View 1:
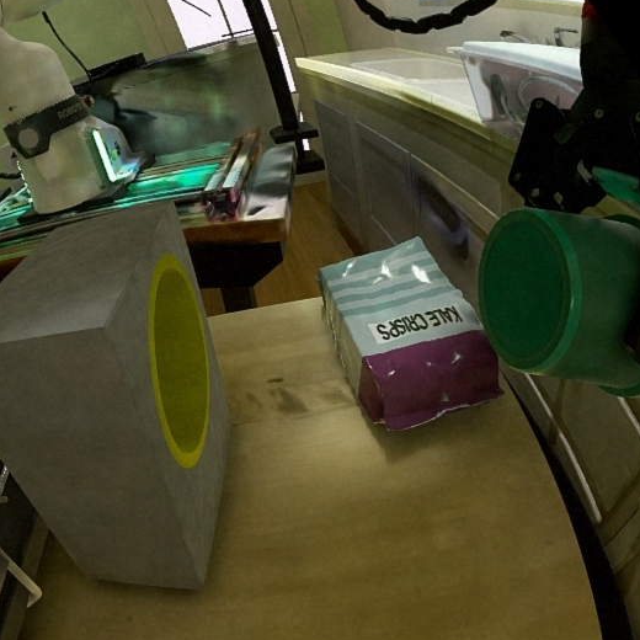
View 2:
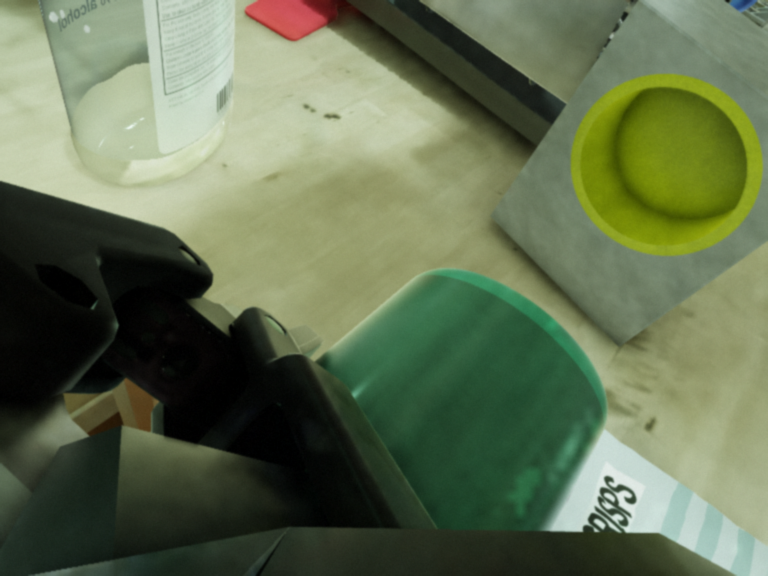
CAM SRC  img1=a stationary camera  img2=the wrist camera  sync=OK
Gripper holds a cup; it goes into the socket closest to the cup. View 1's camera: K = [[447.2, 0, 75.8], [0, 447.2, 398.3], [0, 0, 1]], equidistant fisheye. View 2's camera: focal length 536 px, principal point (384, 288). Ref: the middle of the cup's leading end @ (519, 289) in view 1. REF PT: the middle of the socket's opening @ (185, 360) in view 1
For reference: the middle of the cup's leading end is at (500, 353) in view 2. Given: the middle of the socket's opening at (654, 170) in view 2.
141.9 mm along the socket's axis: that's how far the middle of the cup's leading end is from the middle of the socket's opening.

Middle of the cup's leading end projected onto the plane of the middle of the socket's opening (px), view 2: (702, 191)
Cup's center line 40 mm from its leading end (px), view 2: (409, 464)

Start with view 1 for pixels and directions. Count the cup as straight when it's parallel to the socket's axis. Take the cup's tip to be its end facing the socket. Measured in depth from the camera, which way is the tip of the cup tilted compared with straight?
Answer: Toward the camera

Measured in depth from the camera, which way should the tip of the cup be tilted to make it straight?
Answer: Away from the camera

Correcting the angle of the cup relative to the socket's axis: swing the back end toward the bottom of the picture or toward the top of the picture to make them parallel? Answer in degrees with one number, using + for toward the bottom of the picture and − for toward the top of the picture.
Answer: -5

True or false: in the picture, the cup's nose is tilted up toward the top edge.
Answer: True

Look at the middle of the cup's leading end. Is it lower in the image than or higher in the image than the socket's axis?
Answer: Higher
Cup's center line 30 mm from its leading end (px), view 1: (563, 295)
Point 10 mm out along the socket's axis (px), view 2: (644, 177)

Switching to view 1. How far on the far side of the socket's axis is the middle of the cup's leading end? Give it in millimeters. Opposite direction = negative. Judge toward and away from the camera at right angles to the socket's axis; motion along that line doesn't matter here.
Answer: +13.7

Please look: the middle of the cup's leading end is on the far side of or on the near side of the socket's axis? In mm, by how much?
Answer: Far side, 13.7 mm
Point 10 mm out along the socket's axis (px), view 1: (211, 358)
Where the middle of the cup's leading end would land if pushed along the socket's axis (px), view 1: (189, 317)
